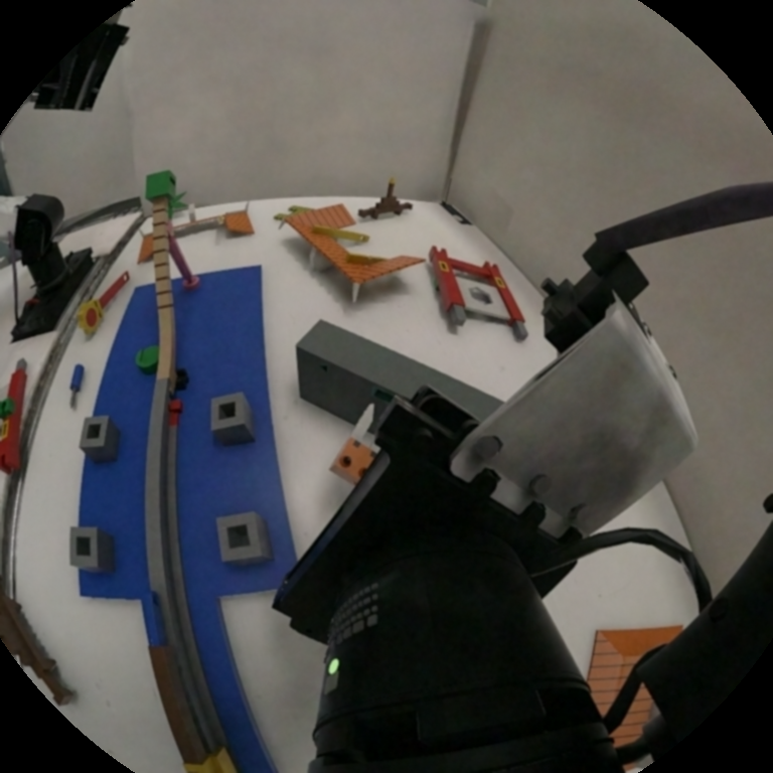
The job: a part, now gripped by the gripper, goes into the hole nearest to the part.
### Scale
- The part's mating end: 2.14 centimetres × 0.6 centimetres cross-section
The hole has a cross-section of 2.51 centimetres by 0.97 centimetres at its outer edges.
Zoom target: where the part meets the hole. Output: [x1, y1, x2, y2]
[260, 370, 420, 530]
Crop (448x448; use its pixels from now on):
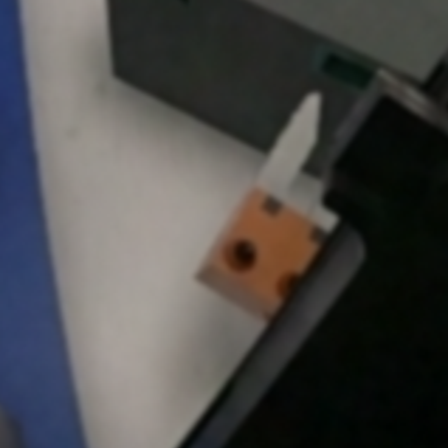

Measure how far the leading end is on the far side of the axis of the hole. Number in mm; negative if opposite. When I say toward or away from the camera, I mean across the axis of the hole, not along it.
1

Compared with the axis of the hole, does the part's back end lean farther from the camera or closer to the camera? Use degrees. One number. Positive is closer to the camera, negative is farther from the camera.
-5

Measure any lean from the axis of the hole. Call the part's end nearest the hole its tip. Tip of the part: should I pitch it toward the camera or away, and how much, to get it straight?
Away, 5°

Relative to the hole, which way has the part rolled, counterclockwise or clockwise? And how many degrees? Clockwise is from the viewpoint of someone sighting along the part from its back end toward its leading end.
16° clockwise

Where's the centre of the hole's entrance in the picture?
(366, 80)

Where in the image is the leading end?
(344, 117)

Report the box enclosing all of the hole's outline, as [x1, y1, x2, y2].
[318, 47, 416, 112]

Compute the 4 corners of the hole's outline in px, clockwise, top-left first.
(323, 47), (416, 91), (407, 112), (318, 70)

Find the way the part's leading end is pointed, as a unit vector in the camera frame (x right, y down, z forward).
[0.43, -0.72, 0.54]

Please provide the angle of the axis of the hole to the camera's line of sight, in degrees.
54

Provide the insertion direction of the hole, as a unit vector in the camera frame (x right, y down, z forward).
[0.41, -0.68, 0.61]

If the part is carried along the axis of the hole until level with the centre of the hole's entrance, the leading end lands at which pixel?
(365, 81)
